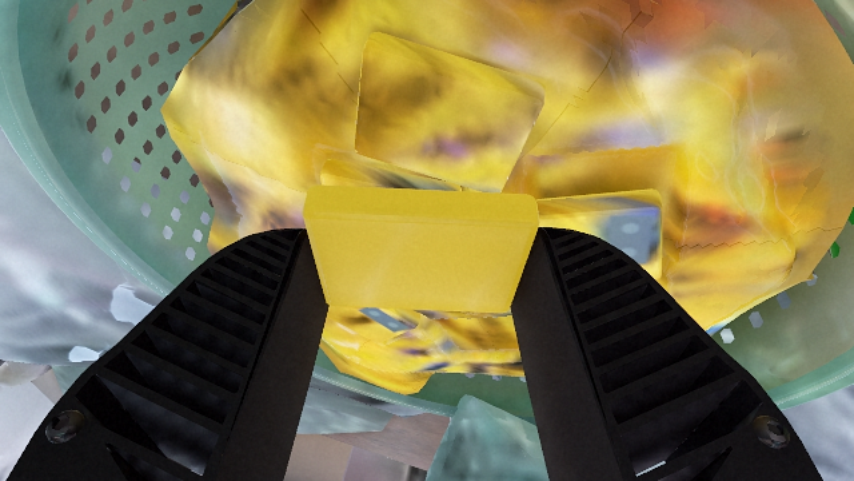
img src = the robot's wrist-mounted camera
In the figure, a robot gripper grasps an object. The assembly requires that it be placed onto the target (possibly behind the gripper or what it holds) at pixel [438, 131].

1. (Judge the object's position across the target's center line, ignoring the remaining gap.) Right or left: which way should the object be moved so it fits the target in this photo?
left
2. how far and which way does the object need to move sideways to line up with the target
3 mm left
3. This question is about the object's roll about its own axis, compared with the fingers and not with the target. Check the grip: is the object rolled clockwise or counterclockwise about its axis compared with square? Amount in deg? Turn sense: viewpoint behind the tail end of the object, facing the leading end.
clockwise, 2 deg
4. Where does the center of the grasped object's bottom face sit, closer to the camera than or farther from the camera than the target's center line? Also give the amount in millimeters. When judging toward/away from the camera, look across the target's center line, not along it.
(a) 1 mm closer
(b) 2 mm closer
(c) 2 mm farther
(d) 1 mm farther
c
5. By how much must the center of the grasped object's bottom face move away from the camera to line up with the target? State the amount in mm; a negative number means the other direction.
-2
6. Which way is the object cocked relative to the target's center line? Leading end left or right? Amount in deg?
left, 11 deg
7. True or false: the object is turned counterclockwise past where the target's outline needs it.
True
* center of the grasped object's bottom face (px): (420, 242)
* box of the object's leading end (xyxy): [306, 180, 538, 288]
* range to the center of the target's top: 11.3 cm
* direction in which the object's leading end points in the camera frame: [0.03, -0.80, 0.61]
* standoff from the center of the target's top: 30 mm
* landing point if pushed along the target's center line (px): (449, 142)
